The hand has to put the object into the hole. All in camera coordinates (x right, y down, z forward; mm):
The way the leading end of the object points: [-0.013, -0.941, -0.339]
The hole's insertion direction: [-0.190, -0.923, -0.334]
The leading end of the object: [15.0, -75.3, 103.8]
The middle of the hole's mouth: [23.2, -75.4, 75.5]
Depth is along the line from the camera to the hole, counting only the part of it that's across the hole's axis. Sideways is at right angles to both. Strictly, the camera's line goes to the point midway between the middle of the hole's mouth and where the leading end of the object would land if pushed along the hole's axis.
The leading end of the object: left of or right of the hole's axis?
left
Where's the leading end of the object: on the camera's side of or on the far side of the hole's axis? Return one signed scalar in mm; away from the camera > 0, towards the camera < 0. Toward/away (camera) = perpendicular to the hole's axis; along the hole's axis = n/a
+23.5
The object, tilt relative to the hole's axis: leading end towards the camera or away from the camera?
away
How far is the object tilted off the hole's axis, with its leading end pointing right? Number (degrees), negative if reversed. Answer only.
+10
